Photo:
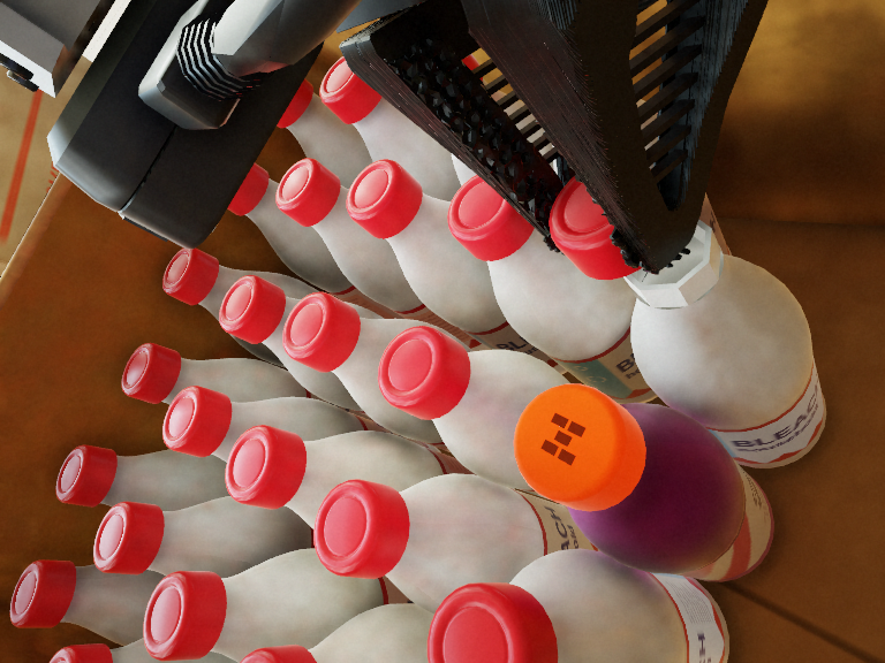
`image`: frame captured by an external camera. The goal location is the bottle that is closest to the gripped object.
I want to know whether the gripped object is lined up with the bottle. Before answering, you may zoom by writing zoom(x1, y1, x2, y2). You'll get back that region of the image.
zoom(500, 110, 790, 400)
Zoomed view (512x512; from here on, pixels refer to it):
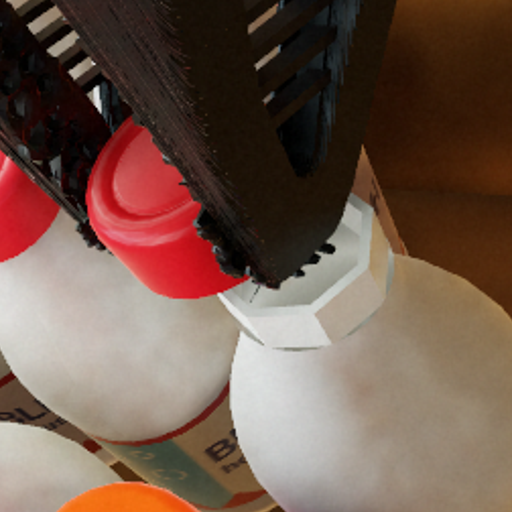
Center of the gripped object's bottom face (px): (214, 214)
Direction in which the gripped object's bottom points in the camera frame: [0.66, 0.43, 0.61]
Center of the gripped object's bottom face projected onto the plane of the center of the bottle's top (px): (221, 224)
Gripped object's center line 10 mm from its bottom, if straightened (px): (191, 179)
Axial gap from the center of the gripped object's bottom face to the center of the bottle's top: 0.3 cm
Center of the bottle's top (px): (286, 246)
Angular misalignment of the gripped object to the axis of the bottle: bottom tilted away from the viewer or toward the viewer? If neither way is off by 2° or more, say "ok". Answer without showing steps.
Toward
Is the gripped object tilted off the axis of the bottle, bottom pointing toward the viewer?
Yes
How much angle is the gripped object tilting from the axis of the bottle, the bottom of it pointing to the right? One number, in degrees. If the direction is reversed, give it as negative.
5
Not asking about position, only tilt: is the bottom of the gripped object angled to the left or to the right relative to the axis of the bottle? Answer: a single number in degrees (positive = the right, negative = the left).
5
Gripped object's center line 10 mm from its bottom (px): (182, 176)
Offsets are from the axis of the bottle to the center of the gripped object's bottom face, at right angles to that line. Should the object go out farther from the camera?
No
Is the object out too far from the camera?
Yes
